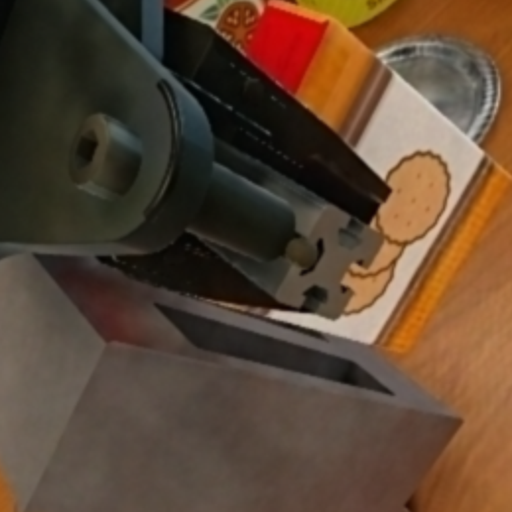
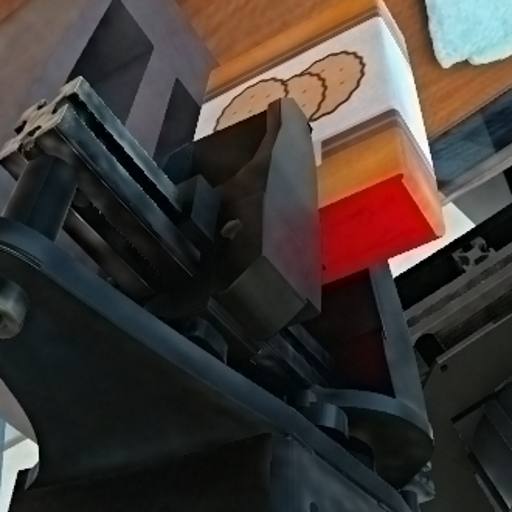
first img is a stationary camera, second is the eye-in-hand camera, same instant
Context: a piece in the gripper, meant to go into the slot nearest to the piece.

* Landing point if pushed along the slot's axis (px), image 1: [277, 352]
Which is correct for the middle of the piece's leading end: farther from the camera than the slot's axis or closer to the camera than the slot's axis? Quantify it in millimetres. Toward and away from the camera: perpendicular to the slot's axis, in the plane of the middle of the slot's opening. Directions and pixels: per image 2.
Closer, 4.9 mm
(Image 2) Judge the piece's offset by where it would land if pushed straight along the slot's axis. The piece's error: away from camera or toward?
Toward the camera.
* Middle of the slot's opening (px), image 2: [176, 180]
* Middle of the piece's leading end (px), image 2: [209, 179]
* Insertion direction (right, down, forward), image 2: [-0.87, 0.43, 0.24]
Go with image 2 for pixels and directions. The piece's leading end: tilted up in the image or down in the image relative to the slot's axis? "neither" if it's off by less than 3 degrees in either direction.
neither
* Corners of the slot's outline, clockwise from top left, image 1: [150, 301], [354, 361], [397, 396], [196, 348]
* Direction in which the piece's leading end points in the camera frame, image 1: [-0.46, 0.83, 0.32]
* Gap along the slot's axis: 10.0 mm
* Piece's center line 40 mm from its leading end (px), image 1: [393, 141]
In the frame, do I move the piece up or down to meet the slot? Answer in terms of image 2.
up
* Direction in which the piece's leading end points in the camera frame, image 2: [-0.87, 0.41, 0.28]
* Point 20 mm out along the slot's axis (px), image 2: [248, 145]
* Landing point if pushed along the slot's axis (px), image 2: [173, 197]
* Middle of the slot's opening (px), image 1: [292, 356]
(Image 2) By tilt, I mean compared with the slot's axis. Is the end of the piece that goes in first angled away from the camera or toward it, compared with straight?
away
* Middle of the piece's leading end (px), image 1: [299, 314]
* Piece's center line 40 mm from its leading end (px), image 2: [371, 104]
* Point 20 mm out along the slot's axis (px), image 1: [337, 281]
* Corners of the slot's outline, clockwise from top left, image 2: [176, 75], [212, 123], [179, 321], [123, 265]
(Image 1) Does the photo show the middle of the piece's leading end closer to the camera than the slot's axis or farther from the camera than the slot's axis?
Closer
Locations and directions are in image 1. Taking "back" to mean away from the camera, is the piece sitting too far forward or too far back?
too far forward
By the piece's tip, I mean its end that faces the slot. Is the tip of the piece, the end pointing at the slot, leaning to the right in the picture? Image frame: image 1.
Yes
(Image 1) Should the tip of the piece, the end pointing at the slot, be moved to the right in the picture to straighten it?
No
